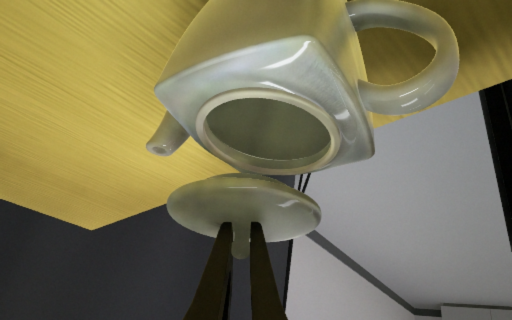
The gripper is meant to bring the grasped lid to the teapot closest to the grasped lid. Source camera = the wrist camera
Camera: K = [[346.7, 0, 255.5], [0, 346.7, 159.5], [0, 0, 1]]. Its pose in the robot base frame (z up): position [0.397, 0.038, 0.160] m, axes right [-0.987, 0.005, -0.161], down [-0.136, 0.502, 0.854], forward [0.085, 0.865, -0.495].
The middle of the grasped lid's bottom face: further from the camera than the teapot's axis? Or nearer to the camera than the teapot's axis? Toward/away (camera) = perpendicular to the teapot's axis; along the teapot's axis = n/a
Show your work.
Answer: Leading end at [245, 196], teapot at [266, 140]
Gap along the axis ≈ 9.2 mm
Pushed straight on, it lands at [249, 175]
Its miss has a component of 36.3 px further from the camera
Scale that way ≈ 1.36 px/mm
Offset = 36.3 / 1.36 = 26.7 mm
Answer: further
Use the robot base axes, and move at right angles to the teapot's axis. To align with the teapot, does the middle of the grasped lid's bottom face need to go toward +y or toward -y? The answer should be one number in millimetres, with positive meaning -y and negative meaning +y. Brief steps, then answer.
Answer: Move to the right ≈ 3.6 mm, along [-1.00, 0.09, 0.00]
Move further from the camera ≈ -26.7 mm, along [0.09, 1.00, 0.00]
y: 3.6 × 0.09 + -26.7 × 1.0 = -26.4 mm
Answer: +26.4
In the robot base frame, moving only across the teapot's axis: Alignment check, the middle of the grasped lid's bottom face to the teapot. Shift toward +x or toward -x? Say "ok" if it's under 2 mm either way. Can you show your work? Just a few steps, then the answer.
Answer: Move to the right ≈ 3.6 mm, along [-1.00, 0.09, 0.00]
Move further from the camera ≈ -26.7 mm, along [0.09, 1.00, 0.00]
x: 3.6 × -1.0 + -26.7 × 0.09 = -6.0 mm
Answer: -x
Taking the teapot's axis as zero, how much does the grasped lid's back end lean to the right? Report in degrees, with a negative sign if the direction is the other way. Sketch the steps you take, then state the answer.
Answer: Leading end at [245, 196]
20 mm back along its center line: [241, 247]
If it were straight, that would be at [235, 246]
The difference has a component of 5.2 px to the right
At about 2.81 px/mm, that's 5.2 / 2.81 = 1.9 mm
Its back end leans asin(1.9 / 20) = 5° that way, so its leading end points to the left
Answer: +5
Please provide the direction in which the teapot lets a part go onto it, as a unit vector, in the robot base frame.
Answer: [0.00, 0.00, -1.00]
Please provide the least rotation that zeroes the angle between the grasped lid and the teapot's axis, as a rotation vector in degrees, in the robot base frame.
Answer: [0, 5, 0]
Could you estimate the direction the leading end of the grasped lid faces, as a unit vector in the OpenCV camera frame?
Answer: [0.07, -0.86, 0.50]
